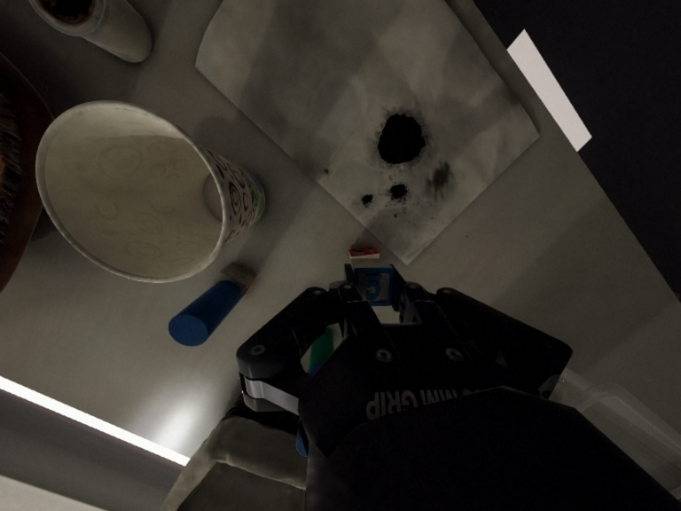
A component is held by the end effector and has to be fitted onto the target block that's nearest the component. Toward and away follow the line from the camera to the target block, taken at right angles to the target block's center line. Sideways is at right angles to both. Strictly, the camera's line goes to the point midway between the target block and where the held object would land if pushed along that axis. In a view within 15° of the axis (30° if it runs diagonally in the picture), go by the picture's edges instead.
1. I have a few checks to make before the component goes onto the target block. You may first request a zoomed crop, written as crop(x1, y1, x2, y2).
crop(320, 200, 420, 300)
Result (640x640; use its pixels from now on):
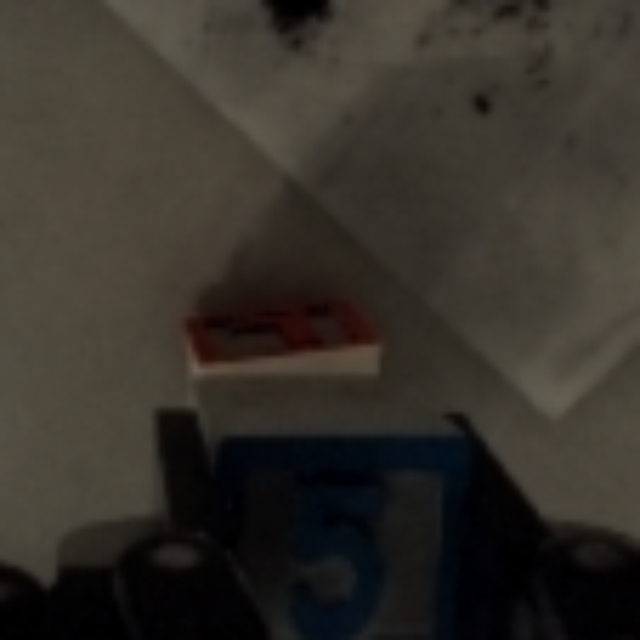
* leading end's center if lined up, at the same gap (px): (333, 520)
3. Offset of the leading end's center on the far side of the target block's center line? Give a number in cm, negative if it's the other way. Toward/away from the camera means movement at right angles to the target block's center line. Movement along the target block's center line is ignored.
-0.8
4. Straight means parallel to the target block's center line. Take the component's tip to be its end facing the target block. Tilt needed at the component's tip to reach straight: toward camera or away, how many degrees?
Toward, 5°
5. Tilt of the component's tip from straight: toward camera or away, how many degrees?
Away, 5°
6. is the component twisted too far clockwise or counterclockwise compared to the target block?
clockwise
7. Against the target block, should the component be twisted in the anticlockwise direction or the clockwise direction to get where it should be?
anticlockwise
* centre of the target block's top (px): (297, 443)
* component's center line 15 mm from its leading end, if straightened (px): (312, 527)
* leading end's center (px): (293, 481)
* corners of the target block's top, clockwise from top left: (196, 365), (383, 342), (394, 518), (216, 540)
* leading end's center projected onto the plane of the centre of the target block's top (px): (263, 408)
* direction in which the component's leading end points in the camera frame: [-0.05, -0.20, 0.98]
